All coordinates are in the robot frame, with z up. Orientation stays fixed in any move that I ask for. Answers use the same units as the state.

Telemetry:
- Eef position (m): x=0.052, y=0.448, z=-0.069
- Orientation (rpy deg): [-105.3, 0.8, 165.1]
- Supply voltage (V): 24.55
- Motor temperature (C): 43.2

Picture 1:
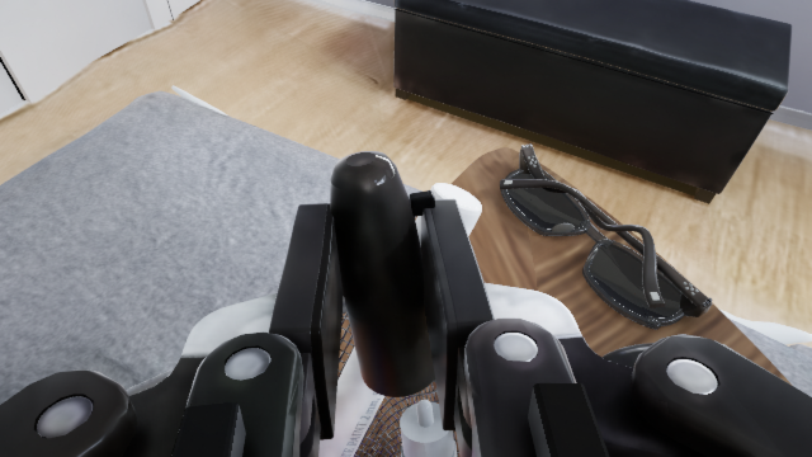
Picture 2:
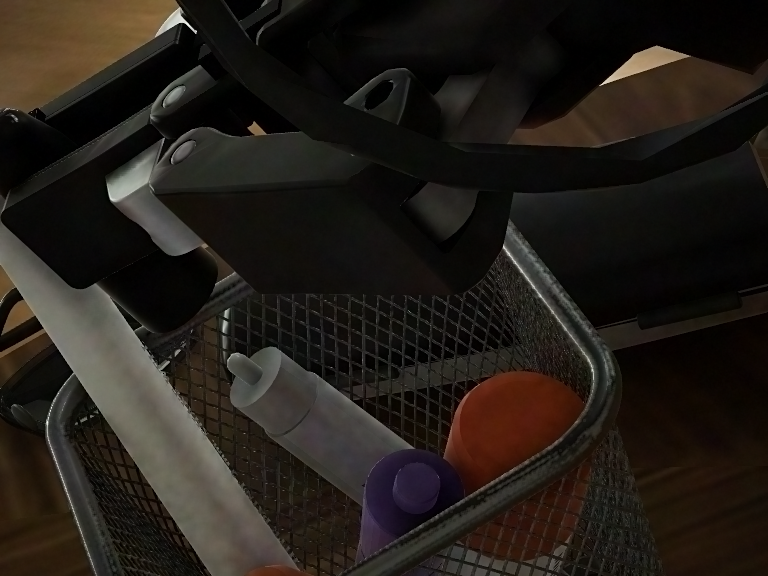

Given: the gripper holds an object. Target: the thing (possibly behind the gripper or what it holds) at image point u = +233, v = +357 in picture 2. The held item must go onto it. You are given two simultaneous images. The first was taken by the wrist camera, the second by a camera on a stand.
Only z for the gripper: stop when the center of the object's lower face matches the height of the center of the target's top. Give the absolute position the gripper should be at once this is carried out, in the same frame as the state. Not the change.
x=0.052, y=0.448, z=-0.092
